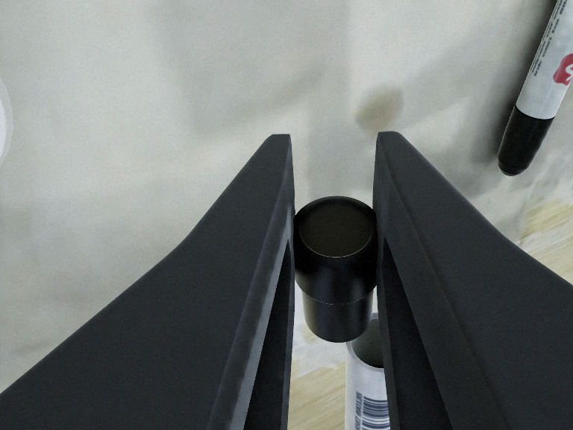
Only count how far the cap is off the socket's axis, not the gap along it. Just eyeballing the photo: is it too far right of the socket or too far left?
It's too far left.
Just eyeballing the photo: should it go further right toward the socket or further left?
It should go further right.
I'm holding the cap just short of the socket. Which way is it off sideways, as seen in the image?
Left.
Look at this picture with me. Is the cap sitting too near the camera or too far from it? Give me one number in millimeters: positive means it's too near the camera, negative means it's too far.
+6.1 mm
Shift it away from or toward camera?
Away
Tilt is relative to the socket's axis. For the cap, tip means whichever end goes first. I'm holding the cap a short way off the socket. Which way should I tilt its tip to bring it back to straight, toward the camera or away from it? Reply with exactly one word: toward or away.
toward
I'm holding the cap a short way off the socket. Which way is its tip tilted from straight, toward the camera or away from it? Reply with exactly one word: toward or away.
away
